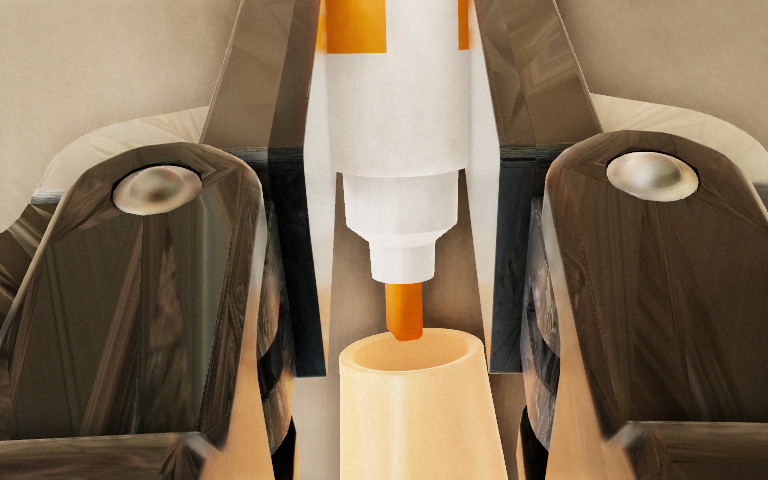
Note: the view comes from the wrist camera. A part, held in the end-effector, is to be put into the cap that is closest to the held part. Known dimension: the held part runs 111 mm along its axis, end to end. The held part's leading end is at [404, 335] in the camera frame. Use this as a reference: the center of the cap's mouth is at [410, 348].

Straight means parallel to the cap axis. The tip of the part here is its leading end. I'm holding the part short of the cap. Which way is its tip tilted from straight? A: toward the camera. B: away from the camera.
B

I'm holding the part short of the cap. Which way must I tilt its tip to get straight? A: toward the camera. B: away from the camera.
A

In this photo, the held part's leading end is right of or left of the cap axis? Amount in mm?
1 mm left

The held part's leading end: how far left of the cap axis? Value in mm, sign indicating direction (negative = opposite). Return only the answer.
1

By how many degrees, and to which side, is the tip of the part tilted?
4° to the left

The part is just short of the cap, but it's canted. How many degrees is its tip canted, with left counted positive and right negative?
+4°

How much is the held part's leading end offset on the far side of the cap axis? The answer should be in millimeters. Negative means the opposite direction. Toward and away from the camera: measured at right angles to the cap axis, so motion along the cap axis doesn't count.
3

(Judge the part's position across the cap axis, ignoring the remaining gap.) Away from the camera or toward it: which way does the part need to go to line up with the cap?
toward

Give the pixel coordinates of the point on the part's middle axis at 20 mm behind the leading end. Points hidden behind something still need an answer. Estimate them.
[400, 157]

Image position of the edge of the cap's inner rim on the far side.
[408, 332]

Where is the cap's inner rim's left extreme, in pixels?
[351, 354]

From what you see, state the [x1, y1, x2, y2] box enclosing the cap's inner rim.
[352, 331, 469, 368]

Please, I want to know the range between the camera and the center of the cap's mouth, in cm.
9.7 cm

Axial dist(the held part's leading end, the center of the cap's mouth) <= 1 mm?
yes

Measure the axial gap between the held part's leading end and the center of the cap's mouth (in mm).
1

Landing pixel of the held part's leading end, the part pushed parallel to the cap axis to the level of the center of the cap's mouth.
[405, 341]
